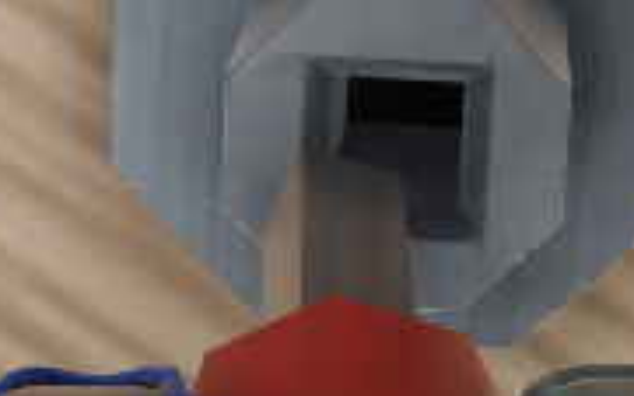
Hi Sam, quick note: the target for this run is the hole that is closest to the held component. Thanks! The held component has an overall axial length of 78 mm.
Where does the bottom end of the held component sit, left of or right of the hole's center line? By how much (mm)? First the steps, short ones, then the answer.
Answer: Leading end at (332, 195), hole at (395, 149)
Gap along the axis ≈ 1.0 mm
Pushed straight in, it lands at (333, 191)
Its miss has a component of 53.9 px left
Scale that way ≈ 14.26 px/mm
Offset = 53.9 / 14.26 = 3.8 mm
So: Left, 3.8 mm
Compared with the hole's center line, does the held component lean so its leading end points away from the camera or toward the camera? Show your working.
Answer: If it were straight, the held component would be seen about 20° from end-on
It's seen about 25° from end-on
Its back end leans 25 - 20 = 5° away from the camera, so its leading end points toward the camera
So: Toward
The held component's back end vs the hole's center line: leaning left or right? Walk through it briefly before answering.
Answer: Leading end at (332, 195)
20 mm back along its center line: (338, 331)
If it were straight, that would be at (309, 304)
The difference has a component of 32.8 px right
At about 16.09 px/mm, that's 32.8 / 16.09 = 2.0 mm
Its back end leans asin(2.0 / 20) = 6° that way, so its leading end points left
So: Right
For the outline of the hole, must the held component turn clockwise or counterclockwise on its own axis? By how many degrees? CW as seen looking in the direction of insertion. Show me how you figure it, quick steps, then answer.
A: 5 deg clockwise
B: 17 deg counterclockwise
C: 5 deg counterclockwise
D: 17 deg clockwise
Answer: Across its leading end, its midline runs from (283, 181) to (380, 210)
Matched to the hole, that would run from (281, 194) to (383, 197)
So it's rolled about 17° clockwise
So: B
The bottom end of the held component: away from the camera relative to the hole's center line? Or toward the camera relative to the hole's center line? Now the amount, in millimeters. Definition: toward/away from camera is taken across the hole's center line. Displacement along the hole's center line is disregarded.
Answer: Away, 3.8 mm
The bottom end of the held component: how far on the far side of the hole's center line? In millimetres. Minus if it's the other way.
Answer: 3.8
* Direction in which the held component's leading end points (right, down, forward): [-0.09, -0.33, 0.94]
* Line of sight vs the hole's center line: 19 deg
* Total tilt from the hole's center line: 7 deg
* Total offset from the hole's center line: 5.3 mm
